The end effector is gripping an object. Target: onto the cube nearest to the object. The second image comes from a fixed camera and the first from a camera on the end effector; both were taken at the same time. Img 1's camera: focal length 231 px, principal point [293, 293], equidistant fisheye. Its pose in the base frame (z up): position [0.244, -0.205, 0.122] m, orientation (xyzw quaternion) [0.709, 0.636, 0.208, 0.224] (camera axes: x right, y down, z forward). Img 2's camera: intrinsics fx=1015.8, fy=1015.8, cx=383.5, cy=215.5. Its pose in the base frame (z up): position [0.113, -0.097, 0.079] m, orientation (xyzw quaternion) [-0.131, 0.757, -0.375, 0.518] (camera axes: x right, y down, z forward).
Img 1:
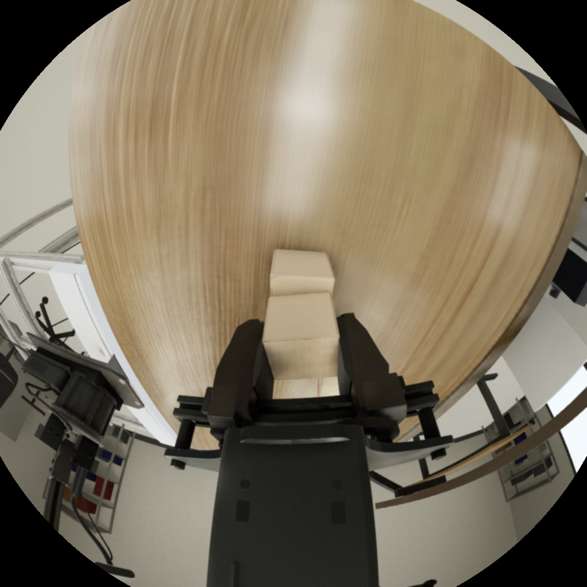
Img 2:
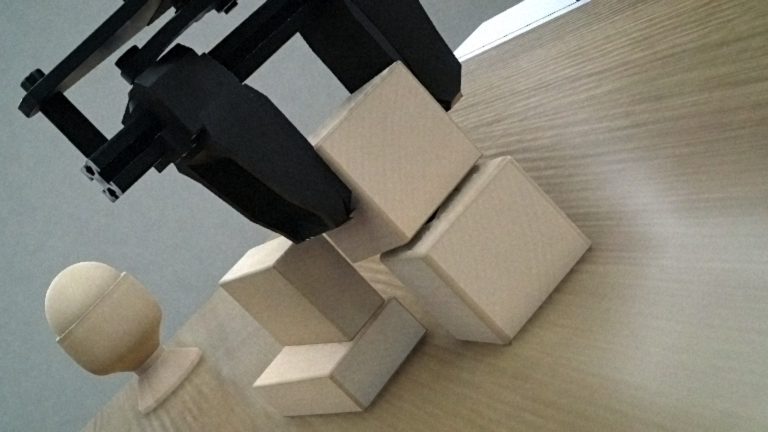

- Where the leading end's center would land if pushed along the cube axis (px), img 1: [302, 315]
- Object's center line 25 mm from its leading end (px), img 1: [303, 353]
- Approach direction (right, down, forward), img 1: [-0.01, -0.58, 0.81]
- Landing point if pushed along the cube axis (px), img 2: [421, 214]
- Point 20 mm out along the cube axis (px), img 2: [380, 145]

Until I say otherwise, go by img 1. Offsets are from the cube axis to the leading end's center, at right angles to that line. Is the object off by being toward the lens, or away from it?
Away from the lens, 9.2 mm.

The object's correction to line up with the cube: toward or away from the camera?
Toward
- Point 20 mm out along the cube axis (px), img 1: [302, 329]
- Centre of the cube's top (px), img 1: [300, 301]

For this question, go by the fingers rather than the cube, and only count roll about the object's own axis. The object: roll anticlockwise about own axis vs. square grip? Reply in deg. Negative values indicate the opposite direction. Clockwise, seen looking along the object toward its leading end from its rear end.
0
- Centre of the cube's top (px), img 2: [439, 207]
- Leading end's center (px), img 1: [302, 317]

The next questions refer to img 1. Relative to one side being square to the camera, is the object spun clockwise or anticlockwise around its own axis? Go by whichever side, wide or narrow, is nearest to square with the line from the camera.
Anticlockwise
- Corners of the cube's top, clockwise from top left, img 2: [457, 167], [509, 152], [418, 253], [375, 258]
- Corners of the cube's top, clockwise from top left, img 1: [269, 274], [336, 278], [326, 324], [269, 321]

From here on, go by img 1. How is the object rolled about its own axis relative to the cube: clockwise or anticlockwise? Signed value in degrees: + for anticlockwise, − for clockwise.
10

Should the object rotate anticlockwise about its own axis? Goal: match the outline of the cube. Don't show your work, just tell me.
No
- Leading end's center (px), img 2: [417, 210]
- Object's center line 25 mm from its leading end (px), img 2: [345, 134]

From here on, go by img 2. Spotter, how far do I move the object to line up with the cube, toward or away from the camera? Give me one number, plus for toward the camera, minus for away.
+8.1 mm

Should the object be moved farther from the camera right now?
No
